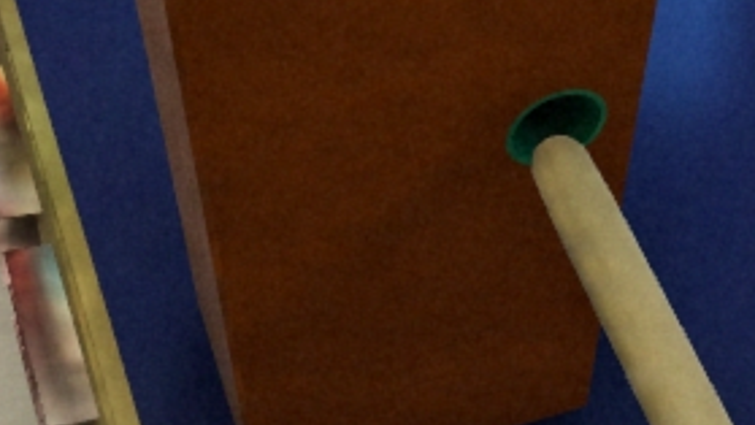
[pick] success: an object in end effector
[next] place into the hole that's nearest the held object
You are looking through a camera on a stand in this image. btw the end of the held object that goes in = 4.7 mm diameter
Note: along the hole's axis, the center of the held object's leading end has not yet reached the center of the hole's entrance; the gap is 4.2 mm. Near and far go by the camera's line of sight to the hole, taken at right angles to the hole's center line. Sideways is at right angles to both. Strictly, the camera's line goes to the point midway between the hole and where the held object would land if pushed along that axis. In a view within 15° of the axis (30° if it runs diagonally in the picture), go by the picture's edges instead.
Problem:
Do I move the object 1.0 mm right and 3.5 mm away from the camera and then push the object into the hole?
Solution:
Yes. It's already straight, so go ahead.
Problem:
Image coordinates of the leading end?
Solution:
(553, 150)
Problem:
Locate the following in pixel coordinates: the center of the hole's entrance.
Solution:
(556, 128)
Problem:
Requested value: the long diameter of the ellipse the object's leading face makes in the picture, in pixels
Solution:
59 px
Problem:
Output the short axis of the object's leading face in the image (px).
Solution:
35 px
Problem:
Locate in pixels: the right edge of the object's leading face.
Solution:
(579, 137)
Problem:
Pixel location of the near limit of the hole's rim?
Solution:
(543, 102)
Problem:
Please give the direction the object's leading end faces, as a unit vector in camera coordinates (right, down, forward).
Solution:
[-0.29, -0.77, 0.57]
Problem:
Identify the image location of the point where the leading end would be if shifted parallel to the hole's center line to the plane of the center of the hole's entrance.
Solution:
(532, 110)
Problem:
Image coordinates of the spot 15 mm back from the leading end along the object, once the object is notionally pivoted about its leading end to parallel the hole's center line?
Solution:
(632, 308)
